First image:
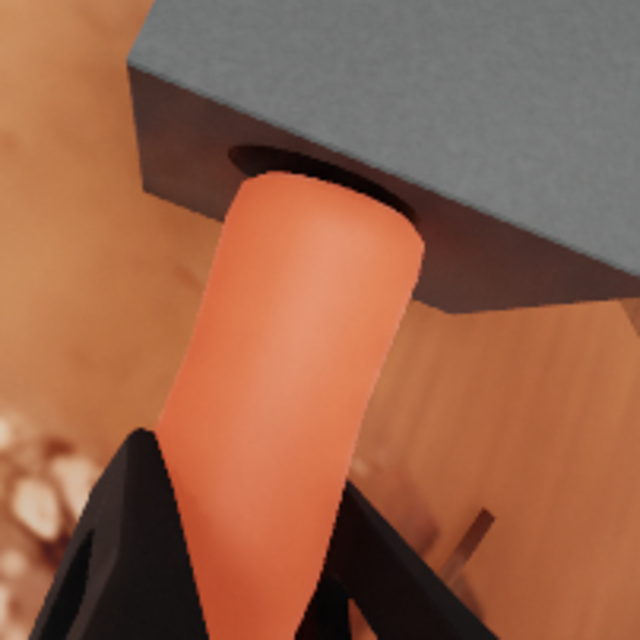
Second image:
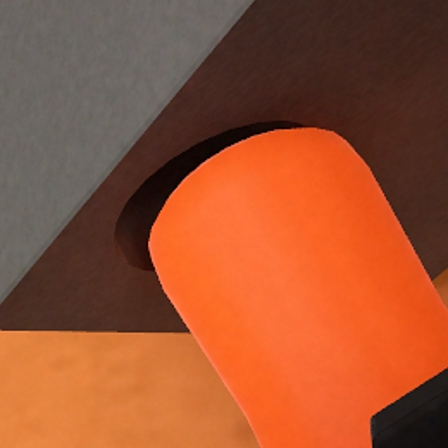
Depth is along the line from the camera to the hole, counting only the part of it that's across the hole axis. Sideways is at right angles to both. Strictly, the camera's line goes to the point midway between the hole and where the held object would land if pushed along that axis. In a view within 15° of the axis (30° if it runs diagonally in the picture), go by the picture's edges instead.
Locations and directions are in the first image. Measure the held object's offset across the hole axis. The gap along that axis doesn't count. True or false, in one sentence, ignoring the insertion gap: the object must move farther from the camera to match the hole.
False, it must not move farther from the camera.
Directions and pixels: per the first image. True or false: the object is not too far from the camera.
False
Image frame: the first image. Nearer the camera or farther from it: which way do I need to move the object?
Nearer the camera.
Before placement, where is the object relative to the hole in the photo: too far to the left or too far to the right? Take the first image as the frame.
It's too far to the right.
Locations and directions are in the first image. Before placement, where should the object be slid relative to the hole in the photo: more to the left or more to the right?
It should be slid more to the left.
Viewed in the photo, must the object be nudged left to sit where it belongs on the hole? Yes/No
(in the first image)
Yes
